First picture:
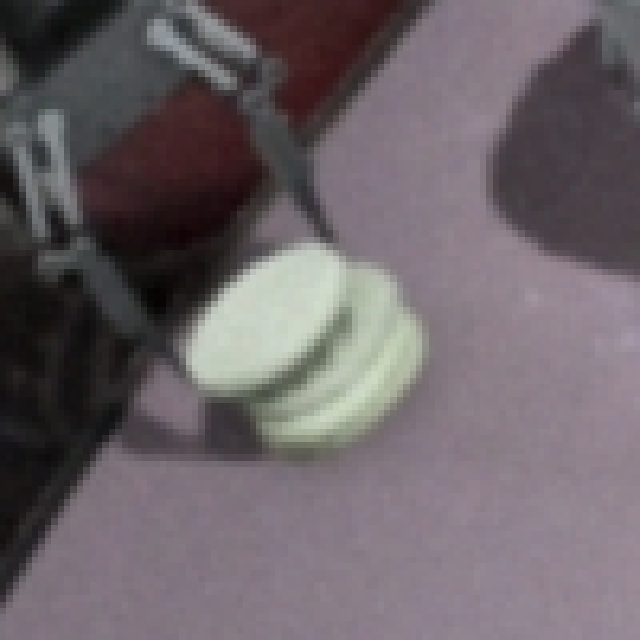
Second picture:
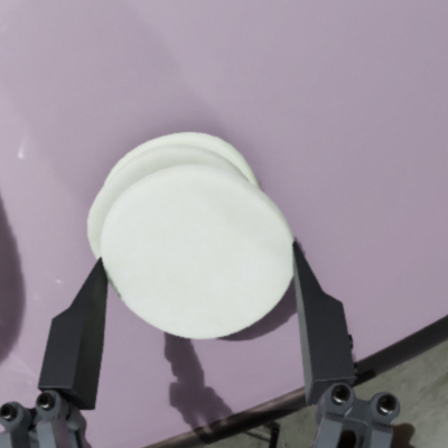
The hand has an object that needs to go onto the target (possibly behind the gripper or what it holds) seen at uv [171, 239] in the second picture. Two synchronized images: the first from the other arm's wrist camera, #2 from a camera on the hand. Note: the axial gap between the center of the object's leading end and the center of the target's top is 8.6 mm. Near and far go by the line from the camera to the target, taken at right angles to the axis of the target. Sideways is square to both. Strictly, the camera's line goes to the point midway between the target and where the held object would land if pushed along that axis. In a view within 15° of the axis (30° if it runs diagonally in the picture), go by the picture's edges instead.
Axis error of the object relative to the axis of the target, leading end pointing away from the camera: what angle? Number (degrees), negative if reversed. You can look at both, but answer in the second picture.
-1
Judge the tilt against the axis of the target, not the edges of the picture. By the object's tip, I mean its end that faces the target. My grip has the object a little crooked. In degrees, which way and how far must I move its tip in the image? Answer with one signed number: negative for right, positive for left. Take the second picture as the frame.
-3°
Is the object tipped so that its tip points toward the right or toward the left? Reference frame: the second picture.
Its tip points toward the left.
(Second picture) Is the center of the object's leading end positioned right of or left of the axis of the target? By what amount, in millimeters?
Right, 12 mm
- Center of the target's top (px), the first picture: [308, 329]
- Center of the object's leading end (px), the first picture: [272, 328]
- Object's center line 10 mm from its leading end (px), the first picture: [258, 307]
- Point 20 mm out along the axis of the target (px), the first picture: [283, 288]
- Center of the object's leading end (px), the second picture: [197, 253]
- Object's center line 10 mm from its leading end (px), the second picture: [196, 266]
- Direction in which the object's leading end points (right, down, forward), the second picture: [0.11, -0.49, 0.86]
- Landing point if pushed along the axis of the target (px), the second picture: [199, 243]
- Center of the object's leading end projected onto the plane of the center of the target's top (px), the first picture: [284, 345]
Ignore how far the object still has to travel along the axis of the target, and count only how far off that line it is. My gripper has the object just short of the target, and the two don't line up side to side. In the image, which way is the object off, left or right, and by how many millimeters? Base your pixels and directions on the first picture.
Left, 12 mm
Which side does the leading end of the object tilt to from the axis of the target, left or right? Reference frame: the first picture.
Right
